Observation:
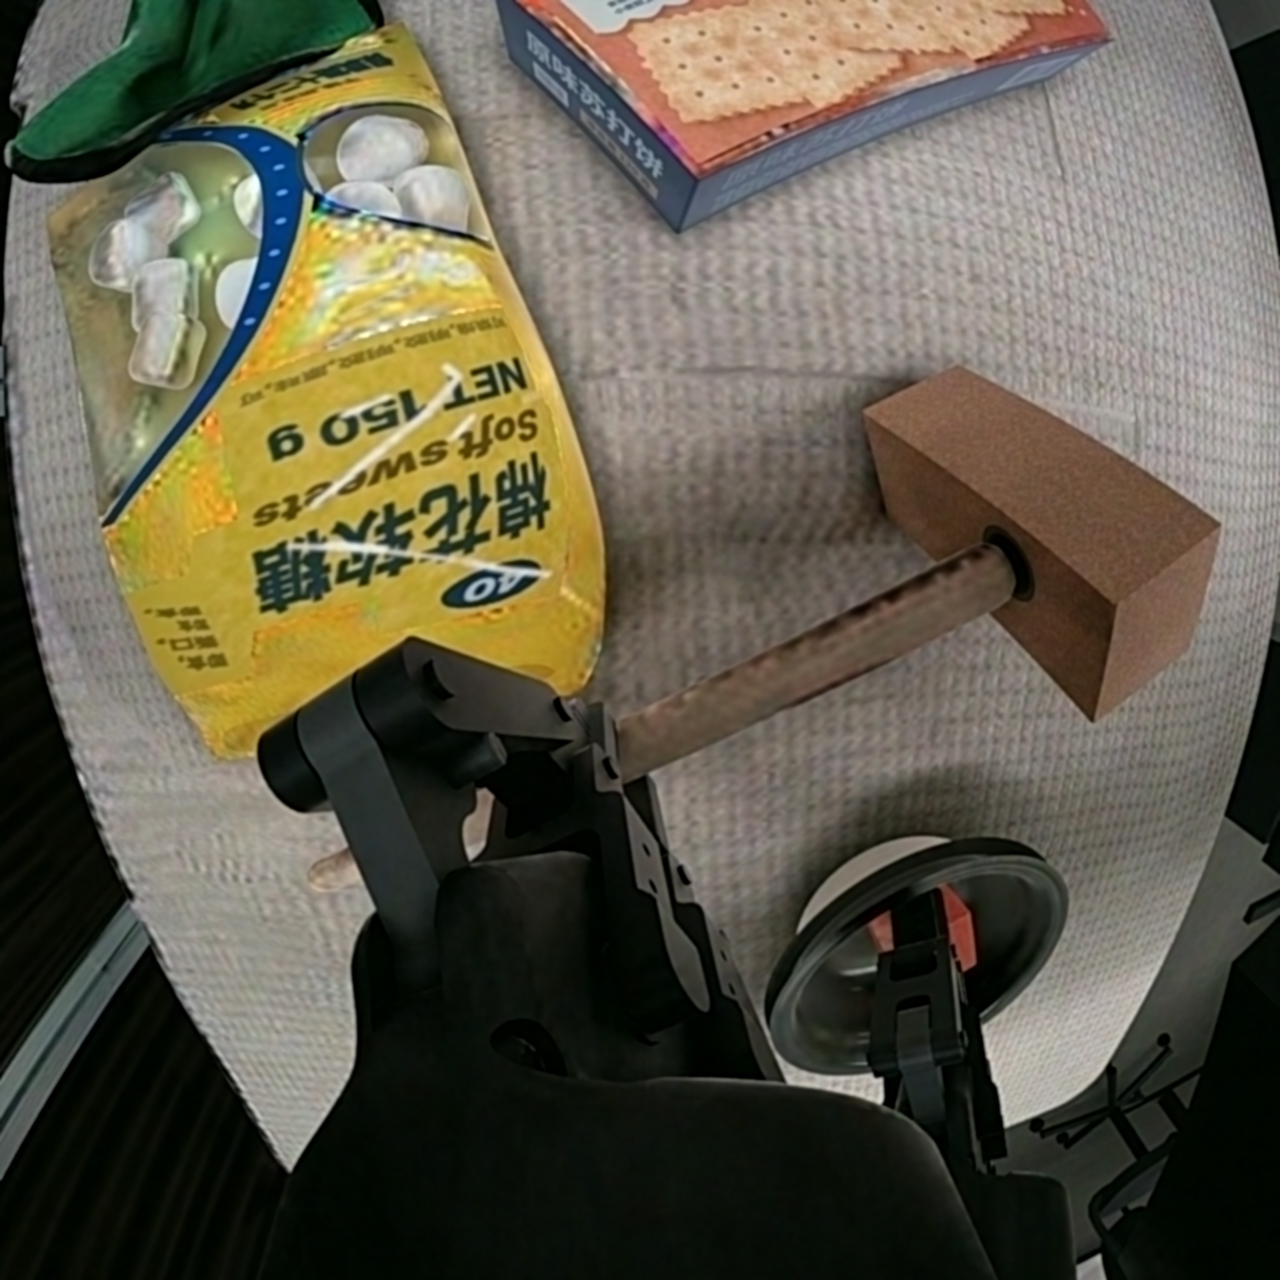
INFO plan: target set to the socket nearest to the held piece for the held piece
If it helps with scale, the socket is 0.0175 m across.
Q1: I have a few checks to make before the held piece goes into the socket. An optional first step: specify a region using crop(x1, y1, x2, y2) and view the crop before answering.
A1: crop(790, 460, 1070, 740)
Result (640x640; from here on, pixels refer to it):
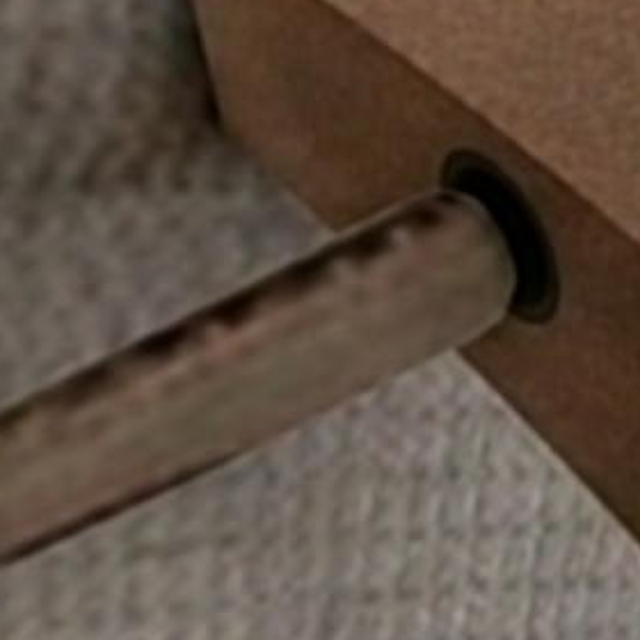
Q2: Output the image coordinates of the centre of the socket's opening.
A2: (498, 237)
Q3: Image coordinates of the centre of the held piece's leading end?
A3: (489, 243)
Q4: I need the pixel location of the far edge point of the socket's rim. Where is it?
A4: (470, 254)
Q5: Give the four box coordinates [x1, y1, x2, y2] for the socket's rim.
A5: [451, 166, 547, 308]
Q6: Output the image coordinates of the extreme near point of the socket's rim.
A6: (529, 219)
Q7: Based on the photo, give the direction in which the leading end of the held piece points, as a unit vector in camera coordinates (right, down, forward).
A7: [0.87, -0.43, -0.23]
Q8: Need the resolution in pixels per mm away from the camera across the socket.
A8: 3.9
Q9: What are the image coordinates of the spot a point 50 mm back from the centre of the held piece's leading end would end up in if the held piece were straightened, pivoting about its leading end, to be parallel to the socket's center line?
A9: (116, 460)
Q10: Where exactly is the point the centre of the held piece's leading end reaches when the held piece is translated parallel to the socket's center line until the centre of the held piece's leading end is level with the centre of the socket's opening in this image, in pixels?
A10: (497, 238)
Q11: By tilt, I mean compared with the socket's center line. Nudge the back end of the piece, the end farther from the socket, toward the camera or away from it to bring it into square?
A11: Toward the camera
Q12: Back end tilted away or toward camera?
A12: away
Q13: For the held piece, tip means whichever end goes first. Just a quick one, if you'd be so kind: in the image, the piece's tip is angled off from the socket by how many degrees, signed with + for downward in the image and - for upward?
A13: +3°
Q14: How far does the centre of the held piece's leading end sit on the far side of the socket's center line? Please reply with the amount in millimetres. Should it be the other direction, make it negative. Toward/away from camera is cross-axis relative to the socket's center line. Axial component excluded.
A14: +0.4
